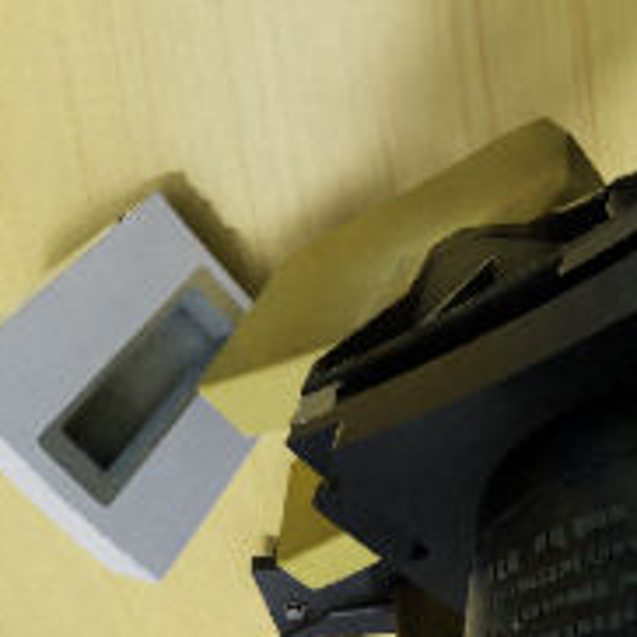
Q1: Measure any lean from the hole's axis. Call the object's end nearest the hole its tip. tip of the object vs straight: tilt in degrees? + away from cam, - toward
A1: -4.5°
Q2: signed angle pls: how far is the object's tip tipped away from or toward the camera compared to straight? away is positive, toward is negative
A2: -4.5°
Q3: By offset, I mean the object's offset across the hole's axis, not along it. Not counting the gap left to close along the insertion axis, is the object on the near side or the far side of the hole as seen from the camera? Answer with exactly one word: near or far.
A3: far
